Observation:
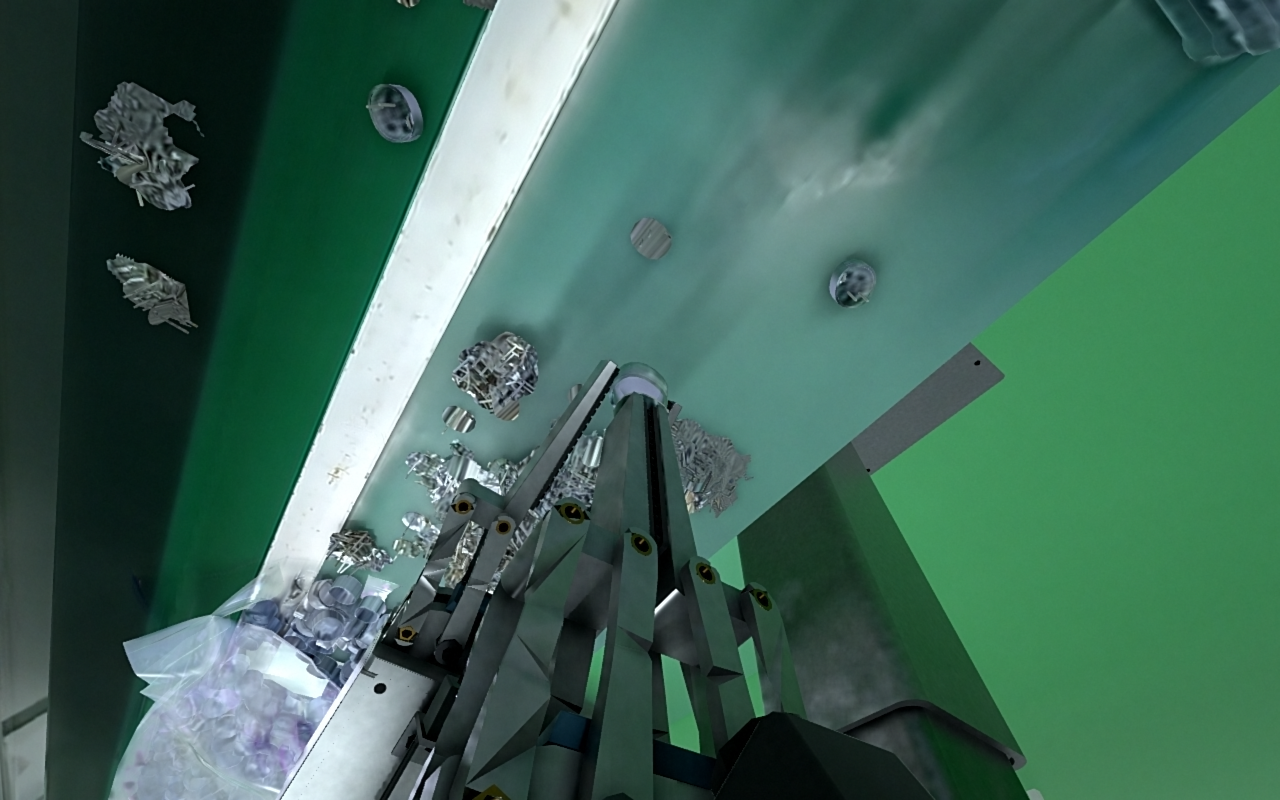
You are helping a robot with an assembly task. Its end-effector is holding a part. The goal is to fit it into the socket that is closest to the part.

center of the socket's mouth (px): (638, 399)
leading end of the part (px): (641, 414)
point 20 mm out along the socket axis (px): (635, 424)
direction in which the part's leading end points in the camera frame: [-0.02, -0.50, 0.87]
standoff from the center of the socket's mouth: 1.26 cm
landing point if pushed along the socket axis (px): (642, 399)
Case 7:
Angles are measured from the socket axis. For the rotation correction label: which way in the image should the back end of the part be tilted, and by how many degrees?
Left, 4°
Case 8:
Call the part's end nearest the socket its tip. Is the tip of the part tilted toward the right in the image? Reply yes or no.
no
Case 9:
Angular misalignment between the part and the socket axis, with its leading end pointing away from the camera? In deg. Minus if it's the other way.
2
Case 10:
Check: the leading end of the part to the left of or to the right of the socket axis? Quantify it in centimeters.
right, 0.21 cm
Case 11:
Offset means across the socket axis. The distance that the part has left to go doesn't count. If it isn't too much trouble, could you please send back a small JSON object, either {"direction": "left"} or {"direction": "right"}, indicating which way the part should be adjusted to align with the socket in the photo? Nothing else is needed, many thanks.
{"direction": "left"}
